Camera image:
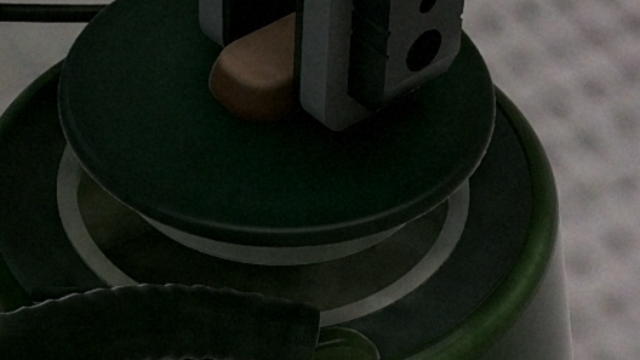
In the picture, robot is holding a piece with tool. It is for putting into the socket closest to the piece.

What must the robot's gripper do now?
Move the piece 3 mm toward the camera. Then slide it straight in.
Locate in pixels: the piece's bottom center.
(274, 157)
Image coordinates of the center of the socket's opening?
(263, 181)
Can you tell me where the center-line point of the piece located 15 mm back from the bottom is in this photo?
(277, 76)
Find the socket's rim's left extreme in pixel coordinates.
(74, 177)
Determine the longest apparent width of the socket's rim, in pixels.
373
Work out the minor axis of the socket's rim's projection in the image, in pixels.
256
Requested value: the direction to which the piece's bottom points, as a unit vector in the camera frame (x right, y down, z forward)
[-0.04, 0.73, 0.69]
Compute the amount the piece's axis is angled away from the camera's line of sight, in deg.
49
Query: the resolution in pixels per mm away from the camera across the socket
4.7
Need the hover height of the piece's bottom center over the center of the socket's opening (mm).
3
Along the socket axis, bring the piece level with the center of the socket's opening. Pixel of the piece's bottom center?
(274, 169)
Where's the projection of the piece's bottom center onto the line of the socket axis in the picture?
(263, 168)
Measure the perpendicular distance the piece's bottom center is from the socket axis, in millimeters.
3
